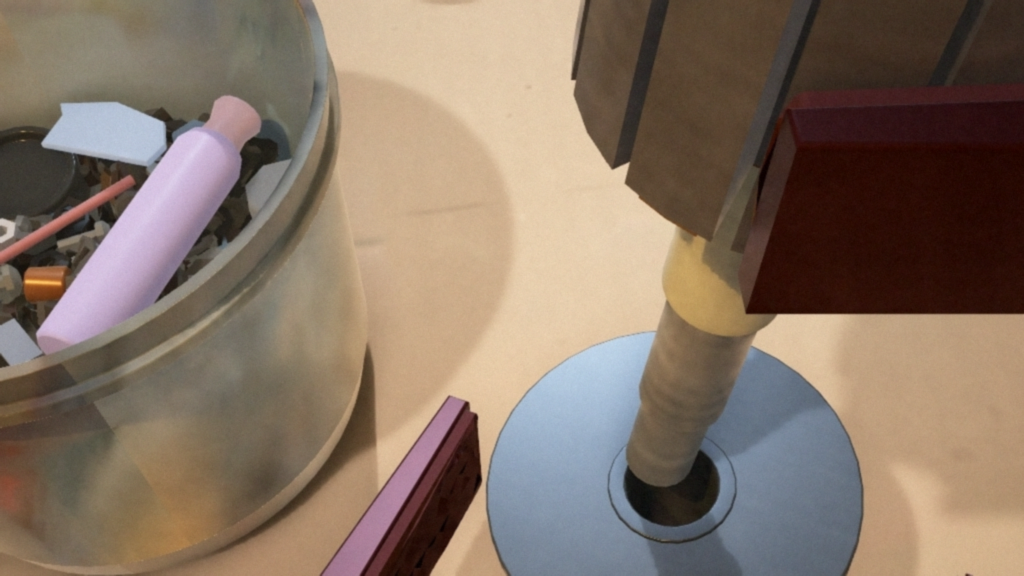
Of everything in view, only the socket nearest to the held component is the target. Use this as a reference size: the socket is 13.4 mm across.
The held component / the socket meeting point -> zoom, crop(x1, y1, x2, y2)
crop(570, 316, 830, 576)
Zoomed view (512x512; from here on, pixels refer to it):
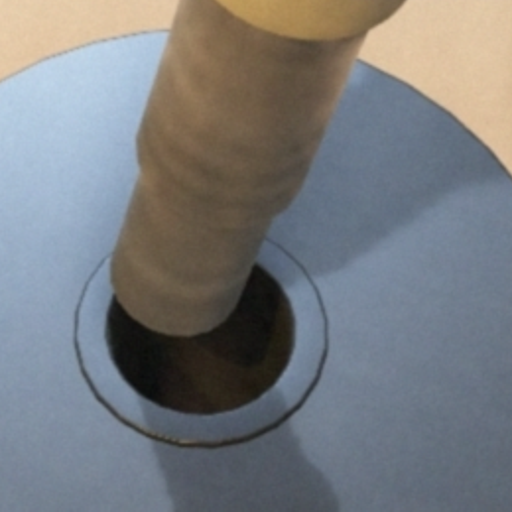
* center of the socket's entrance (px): (200, 329)
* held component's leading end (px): (173, 282)
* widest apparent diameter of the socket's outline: 185 px
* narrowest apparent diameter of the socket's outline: 162 px
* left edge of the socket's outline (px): (107, 329)
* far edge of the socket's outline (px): (198, 248)
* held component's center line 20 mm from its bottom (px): (223, 145)
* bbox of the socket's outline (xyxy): [108, 249, 293, 412]
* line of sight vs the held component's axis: 30°
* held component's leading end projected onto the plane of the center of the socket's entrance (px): (173, 293)
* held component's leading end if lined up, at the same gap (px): (200, 319)
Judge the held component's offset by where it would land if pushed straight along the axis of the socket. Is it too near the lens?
No
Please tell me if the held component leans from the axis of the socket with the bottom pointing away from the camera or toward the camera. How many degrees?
0°
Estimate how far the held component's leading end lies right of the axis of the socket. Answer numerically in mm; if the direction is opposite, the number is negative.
-2
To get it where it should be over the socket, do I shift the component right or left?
right
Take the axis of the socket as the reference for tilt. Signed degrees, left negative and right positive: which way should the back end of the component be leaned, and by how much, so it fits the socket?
-11°
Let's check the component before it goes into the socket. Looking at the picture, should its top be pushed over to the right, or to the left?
Left
